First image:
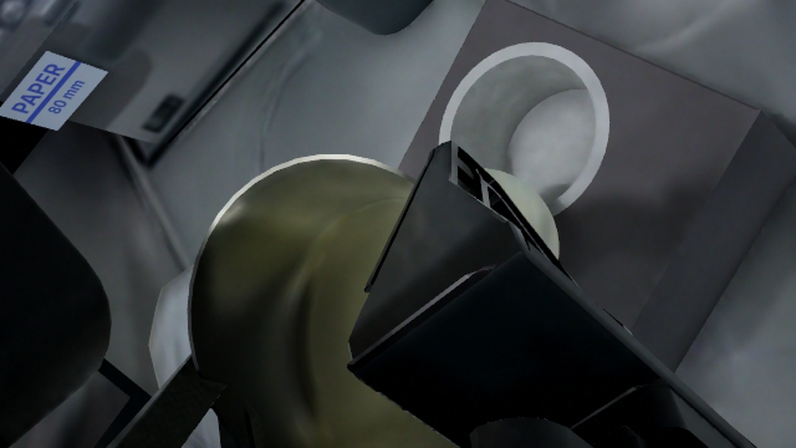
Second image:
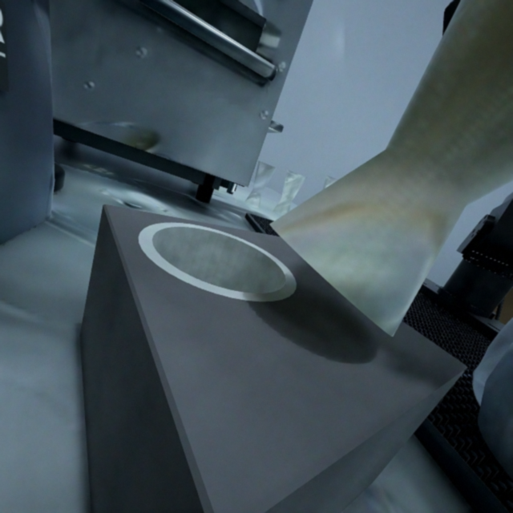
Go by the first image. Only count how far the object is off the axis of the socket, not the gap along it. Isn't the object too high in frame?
No
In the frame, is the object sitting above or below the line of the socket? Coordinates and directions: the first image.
Below
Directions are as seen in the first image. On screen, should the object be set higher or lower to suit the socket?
higher
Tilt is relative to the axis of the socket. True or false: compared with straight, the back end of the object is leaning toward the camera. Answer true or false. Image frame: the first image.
true
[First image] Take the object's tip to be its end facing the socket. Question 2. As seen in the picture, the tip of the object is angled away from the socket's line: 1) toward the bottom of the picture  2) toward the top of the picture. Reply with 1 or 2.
2
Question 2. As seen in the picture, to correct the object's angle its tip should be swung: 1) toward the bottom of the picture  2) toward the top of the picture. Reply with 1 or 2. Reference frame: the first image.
1
